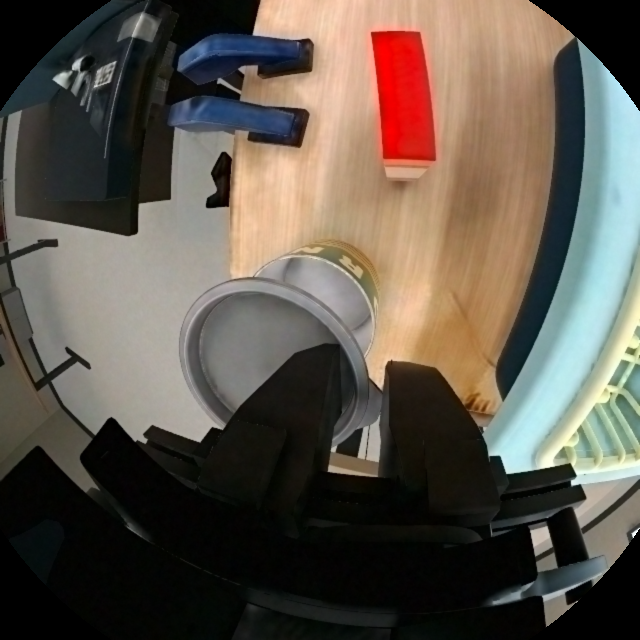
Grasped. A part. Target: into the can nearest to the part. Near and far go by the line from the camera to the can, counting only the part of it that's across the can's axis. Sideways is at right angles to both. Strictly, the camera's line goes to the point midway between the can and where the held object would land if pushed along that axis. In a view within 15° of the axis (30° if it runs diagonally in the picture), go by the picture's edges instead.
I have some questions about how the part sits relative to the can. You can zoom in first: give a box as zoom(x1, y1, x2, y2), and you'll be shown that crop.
zoom(100, 170, 440, 510)
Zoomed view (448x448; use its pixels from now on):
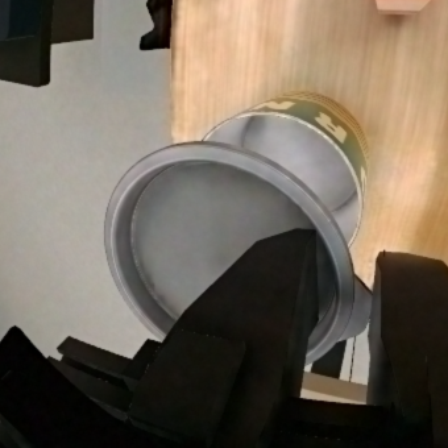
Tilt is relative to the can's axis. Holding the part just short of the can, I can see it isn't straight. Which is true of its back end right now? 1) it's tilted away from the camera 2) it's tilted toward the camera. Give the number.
2
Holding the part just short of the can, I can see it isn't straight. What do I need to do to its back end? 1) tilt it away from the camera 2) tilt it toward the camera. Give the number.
1
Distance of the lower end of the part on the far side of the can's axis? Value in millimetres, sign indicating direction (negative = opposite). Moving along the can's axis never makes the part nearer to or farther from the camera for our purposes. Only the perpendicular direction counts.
-0.2
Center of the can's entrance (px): (268, 203)
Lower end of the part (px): (225, 264)
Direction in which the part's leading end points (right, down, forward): [0.21, -0.35, 0.91]
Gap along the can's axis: 36.8 mm
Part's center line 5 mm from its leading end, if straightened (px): (217, 275)
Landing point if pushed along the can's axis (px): (269, 203)
